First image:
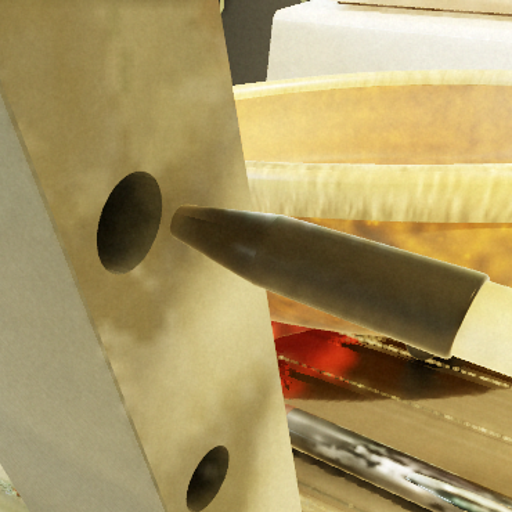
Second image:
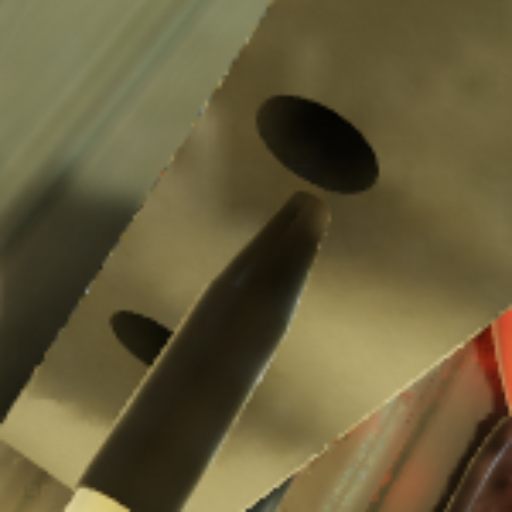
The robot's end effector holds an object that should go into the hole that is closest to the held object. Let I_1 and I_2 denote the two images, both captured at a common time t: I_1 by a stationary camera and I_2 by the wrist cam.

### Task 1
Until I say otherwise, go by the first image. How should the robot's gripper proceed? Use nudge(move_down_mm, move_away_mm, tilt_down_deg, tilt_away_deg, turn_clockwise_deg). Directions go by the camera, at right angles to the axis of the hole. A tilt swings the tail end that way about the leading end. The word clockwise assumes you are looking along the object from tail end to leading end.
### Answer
nudge(1.9, -2.0, -4, -7, 0)
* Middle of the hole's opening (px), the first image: (130, 223)
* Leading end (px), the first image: (177, 219)
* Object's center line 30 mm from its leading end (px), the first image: (429, 304)
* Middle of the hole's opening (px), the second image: (316, 145)
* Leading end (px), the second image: (313, 202)
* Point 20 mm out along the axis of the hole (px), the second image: (208, 304)
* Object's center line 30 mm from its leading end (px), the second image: (143, 475)
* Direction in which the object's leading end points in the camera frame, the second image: [0.52, -0.77, 0.37]
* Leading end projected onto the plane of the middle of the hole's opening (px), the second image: (339, 163)
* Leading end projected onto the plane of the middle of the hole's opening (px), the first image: (143, 211)
